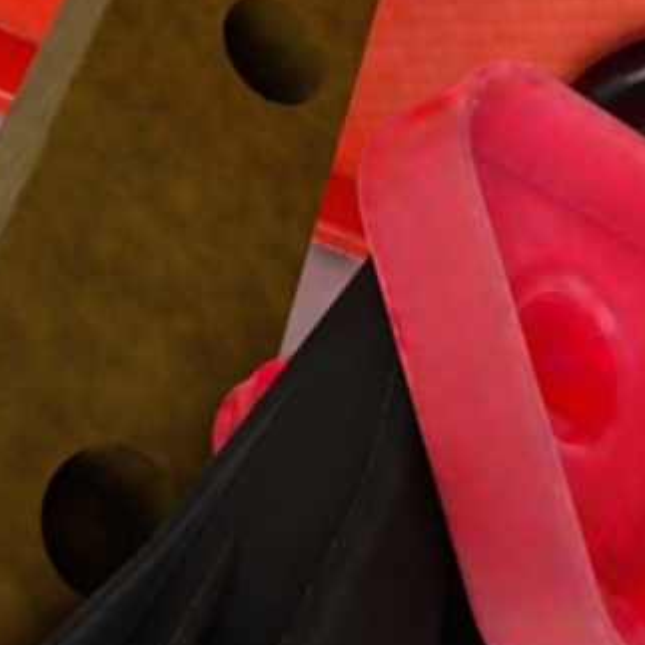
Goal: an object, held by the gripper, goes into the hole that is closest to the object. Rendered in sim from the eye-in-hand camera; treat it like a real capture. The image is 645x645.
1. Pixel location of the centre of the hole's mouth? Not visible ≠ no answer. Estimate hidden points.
x=114, y=522
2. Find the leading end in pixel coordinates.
x=264, y=447
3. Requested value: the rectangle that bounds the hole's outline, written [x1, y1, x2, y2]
[41, 444, 182, 604]
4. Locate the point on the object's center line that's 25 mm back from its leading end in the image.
x=412, y=407
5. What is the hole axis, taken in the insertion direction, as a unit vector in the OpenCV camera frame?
[-0.60, 0.35, 0.72]
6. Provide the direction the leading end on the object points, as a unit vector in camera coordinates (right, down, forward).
[-0.61, 0.29, 0.73]
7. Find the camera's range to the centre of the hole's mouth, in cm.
15.4 cm
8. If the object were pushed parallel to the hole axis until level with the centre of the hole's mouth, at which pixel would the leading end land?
x=182, y=479
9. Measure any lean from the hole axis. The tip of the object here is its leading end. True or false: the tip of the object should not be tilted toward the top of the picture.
True
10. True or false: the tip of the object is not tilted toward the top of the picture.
False
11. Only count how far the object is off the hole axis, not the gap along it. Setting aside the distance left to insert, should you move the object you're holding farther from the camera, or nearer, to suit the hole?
Nearer
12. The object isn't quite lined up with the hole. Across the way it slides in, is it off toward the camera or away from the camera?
away
